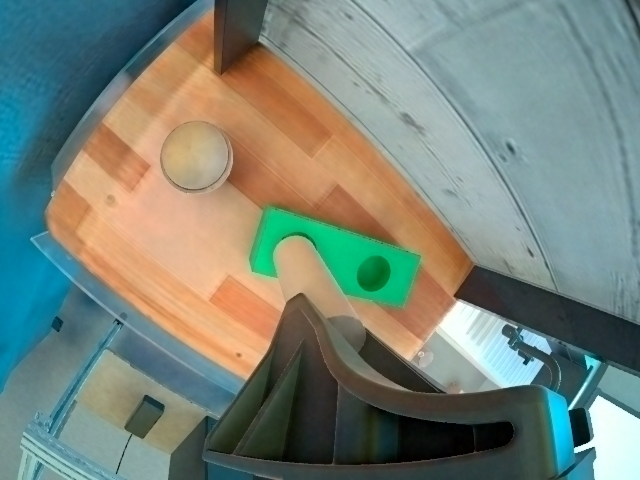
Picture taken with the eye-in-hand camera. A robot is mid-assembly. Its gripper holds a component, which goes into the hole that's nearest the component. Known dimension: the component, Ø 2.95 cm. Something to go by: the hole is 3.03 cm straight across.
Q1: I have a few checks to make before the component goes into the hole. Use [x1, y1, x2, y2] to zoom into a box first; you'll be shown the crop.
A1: [230, 200, 370, 340]
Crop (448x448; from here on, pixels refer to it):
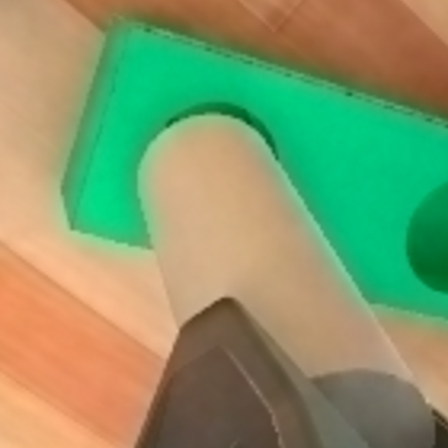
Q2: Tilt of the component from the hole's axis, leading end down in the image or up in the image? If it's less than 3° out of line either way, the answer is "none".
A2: up
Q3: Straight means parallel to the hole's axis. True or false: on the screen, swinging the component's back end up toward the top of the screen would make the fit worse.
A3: False
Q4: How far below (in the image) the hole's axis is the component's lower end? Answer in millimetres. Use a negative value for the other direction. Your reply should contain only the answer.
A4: 0
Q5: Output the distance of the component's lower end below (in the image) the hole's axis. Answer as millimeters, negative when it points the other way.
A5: 0
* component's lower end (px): (206, 179)
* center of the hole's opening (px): (213, 168)
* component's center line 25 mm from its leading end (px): (230, 233)
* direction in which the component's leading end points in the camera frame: [-0.26, -0.37, 0.89]
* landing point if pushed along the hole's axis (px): (196, 167)
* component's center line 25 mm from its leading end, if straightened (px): (233, 208)
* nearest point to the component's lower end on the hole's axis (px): (224, 180)
